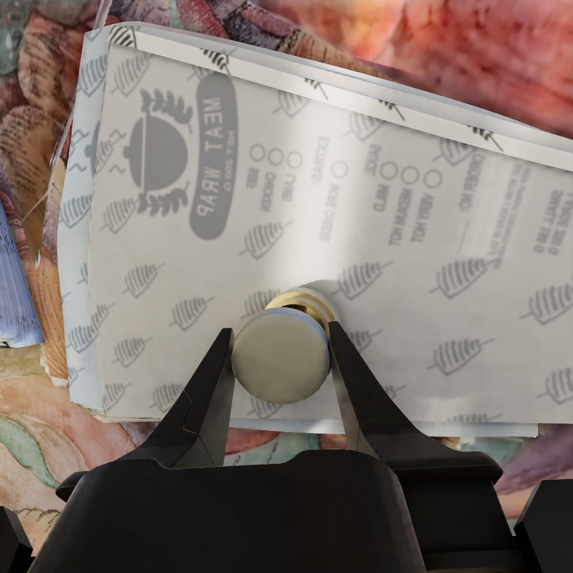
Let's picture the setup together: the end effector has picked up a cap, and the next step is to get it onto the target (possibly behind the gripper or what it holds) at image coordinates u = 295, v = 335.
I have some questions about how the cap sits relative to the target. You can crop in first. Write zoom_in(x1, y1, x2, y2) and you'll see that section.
zoom_in(220, 270, 380, 430)
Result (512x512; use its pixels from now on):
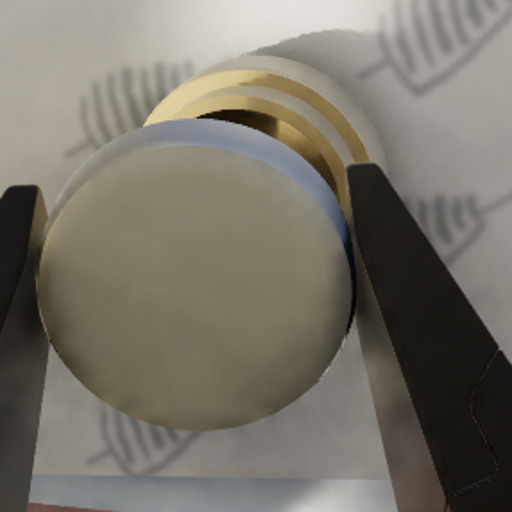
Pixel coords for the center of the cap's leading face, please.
(198, 263)
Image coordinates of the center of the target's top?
(240, 208)
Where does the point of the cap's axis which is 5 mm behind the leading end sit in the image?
(195, 281)
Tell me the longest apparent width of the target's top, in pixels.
234 px
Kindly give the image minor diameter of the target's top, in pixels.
216 px
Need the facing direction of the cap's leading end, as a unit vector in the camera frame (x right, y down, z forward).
[0.05, -0.29, 0.96]
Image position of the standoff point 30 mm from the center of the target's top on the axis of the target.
(184, 281)
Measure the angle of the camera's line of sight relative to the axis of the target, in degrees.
22°
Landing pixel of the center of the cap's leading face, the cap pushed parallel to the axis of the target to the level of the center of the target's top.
(242, 206)
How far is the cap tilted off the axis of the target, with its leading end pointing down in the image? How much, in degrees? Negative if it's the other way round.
-6
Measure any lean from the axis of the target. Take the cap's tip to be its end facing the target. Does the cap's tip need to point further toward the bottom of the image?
Yes
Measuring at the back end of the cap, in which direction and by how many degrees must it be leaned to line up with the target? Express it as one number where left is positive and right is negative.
+12°
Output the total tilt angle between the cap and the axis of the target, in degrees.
13°
